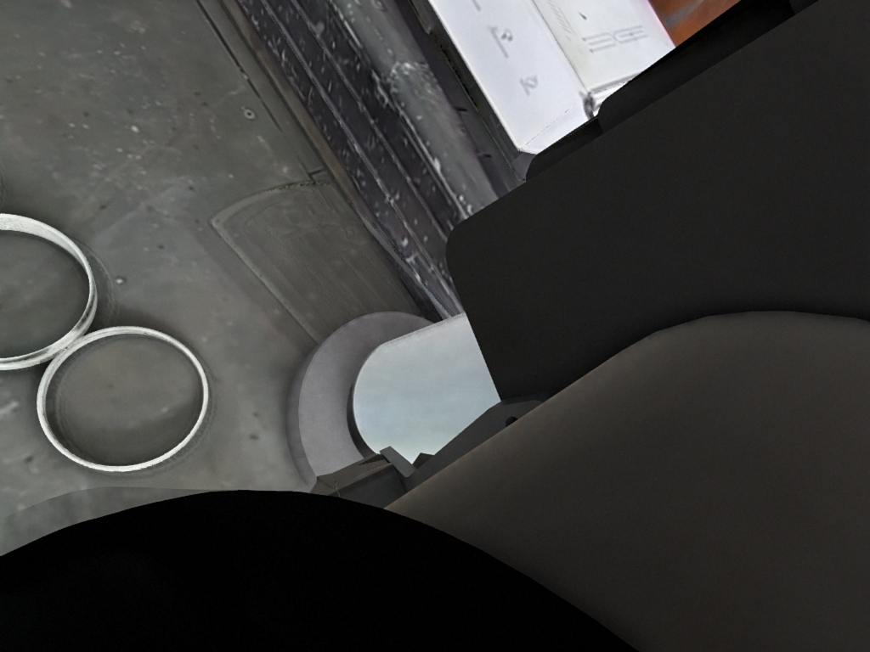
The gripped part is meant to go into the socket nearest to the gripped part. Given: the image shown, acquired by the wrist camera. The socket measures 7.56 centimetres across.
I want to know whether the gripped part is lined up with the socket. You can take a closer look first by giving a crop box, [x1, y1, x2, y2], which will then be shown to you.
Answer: [310, 290, 570, 550]
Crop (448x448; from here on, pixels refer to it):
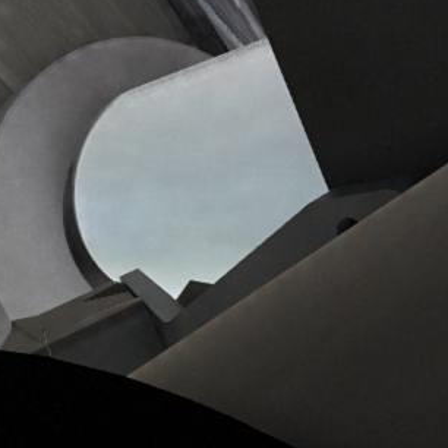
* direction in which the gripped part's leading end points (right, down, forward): [-0.52, 0.20, 0.83]
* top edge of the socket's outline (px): (131, 109)
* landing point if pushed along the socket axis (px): (158, 192)
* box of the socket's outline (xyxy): [62, 107, 251, 320]
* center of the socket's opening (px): (162, 210)
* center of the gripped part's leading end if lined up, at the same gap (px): (172, 207)
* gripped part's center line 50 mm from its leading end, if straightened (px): (242, 163)
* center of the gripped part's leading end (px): (168, 188)
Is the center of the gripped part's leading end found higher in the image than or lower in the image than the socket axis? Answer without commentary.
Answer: higher
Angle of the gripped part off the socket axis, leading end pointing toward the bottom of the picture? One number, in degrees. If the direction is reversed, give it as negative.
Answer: -5
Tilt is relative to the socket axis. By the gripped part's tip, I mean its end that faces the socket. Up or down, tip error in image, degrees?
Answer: Up 5°
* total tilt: 5°
